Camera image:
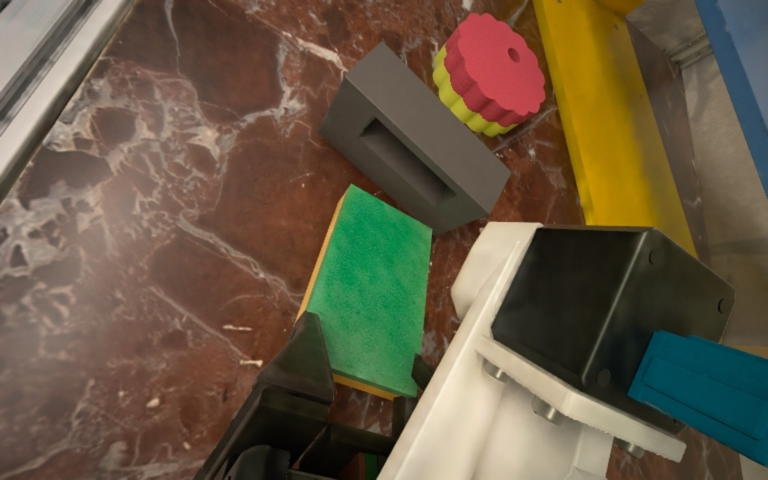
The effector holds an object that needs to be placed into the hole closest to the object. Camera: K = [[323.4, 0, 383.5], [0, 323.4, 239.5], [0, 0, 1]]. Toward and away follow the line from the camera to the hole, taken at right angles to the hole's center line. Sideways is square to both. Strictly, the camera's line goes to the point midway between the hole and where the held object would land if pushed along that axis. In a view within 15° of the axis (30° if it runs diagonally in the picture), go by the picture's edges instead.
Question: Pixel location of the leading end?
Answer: (386, 215)
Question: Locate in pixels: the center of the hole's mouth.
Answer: (406, 165)
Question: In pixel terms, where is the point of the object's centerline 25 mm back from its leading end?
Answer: (380, 241)
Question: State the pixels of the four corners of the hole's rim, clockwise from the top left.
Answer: (372, 114), (457, 194), (434, 207), (357, 136)
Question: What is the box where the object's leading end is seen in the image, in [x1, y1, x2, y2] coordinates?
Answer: [338, 183, 432, 242]
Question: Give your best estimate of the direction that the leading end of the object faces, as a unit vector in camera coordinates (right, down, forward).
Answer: [0.16, -0.77, 0.62]
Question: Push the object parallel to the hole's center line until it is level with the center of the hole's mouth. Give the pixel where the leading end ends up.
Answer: (400, 195)
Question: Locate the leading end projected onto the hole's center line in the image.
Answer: (390, 186)
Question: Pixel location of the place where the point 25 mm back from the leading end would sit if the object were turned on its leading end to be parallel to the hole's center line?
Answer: (367, 240)
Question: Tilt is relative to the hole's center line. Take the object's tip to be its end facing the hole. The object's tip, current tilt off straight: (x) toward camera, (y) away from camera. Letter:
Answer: y
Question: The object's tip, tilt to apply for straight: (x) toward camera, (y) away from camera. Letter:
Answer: x
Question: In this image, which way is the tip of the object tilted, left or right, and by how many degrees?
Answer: Left, 16 degrees
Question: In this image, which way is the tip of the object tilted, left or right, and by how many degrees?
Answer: Left, 16 degrees
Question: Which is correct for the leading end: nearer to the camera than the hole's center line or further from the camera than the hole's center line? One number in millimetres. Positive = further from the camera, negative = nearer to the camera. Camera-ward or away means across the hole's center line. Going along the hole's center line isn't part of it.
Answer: 32.6
